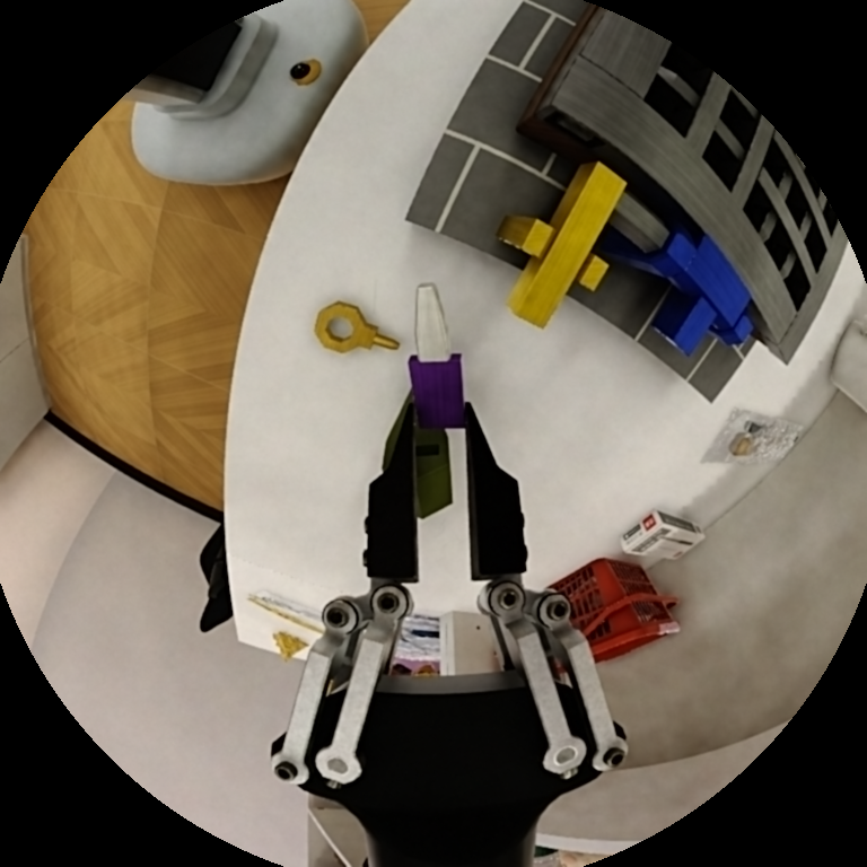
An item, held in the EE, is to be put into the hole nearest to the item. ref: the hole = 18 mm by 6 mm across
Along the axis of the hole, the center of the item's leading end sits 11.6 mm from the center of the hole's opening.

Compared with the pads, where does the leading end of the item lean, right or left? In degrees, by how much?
right, 6°

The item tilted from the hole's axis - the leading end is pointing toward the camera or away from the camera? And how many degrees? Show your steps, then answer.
If it were straight, the item would be seen about 51° from end-on
It's seen about 50° from end-on
Its back end leans 51 - 50 = 1° toward the camera, so its leading end points away from the camera
Final answer: away, 1°

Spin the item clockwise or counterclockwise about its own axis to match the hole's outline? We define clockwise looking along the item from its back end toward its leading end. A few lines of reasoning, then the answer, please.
Across its leading end, its midline runs from [420, 424] to [465, 424]
Matched to the hole, that would run from [419, 426] to [465, 422]
So it's rolled about 8° clockwise
Final answer: counterclockwise

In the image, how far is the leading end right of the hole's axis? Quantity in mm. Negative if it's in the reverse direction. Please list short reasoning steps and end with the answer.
Leading end at [442, 424], hole at [415, 451]
Gap along the axis ≈ 11.6 mm
Pushed straight in, it lands at [444, 447]
Its miss has a component of 28.9 px right
Scale that way ≈ 2.55 px/mm
Offset = 28.9 / 2.55 = 11.3 mm
Final answer: 11.3

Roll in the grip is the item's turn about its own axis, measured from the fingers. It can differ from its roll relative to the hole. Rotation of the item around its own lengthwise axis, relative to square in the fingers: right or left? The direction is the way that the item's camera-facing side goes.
left

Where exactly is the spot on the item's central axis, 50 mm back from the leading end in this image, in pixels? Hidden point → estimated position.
[426, 290]

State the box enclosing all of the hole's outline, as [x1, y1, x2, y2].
[392, 444, 438, 457]

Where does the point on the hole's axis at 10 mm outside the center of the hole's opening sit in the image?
[412, 431]

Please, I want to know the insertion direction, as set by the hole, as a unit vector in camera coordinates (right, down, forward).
[0.09, 0.76, 0.65]

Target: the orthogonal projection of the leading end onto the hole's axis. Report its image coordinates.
[412, 428]
